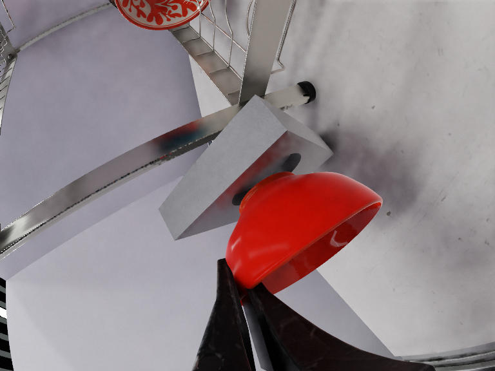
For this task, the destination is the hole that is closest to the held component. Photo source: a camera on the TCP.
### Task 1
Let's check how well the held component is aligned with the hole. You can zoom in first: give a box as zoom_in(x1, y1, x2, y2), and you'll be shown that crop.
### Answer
zoom_in(190, 100, 370, 280)
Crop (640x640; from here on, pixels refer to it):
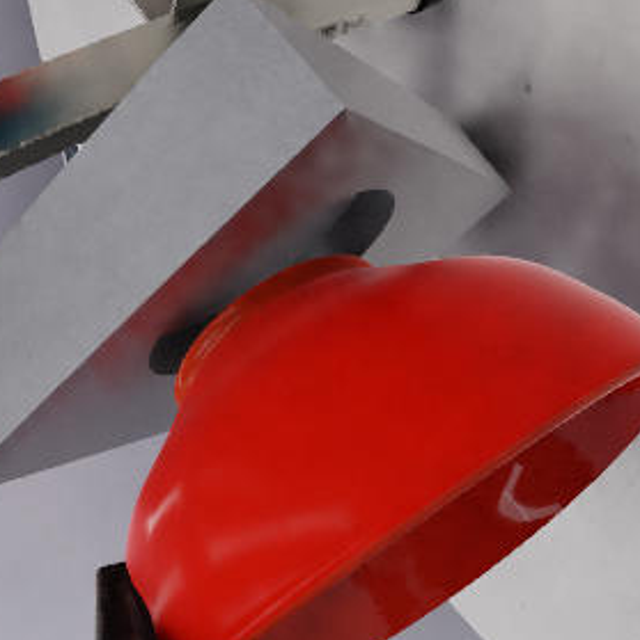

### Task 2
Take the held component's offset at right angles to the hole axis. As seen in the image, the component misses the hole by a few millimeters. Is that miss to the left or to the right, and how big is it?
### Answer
To the left, 6 mm

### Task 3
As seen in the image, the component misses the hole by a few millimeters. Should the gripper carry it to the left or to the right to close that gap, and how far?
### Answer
To the right, 6 mm

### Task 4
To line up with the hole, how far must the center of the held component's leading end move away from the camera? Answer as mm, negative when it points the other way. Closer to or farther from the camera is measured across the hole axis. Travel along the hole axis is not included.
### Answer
-1

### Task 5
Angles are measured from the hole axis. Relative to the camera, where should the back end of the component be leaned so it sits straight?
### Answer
Away from the camera

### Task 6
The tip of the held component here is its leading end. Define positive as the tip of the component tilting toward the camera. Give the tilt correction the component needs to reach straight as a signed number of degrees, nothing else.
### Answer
16

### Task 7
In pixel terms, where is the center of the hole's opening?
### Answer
(276, 287)

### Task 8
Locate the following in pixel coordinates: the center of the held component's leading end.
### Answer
(278, 341)

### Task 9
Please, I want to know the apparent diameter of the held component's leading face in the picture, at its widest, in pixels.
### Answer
240

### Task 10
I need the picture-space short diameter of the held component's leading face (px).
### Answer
109

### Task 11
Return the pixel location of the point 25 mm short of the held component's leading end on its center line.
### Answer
(346, 434)

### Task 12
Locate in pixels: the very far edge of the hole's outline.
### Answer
(292, 314)

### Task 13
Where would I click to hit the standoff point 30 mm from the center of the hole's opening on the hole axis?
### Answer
(360, 405)

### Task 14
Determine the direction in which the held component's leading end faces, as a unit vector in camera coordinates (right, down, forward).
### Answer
[-0.48, -0.70, 0.53]

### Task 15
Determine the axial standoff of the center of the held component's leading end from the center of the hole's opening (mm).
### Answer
9

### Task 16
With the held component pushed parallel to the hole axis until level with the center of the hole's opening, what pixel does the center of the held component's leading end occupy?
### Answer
(253, 305)
